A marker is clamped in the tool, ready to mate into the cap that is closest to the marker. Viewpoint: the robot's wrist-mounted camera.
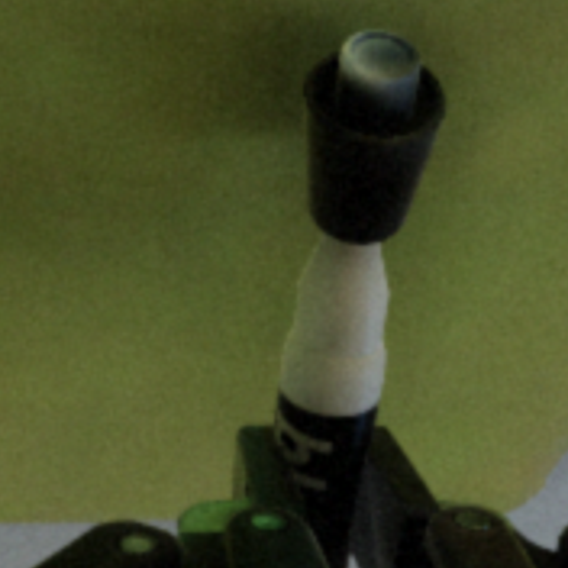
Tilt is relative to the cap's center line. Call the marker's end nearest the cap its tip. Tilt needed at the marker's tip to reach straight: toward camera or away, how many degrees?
Toward, 28°
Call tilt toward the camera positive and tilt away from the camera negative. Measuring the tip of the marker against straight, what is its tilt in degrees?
-28°
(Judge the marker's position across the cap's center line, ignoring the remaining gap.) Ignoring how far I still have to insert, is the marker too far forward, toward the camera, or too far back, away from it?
It's too far forward.
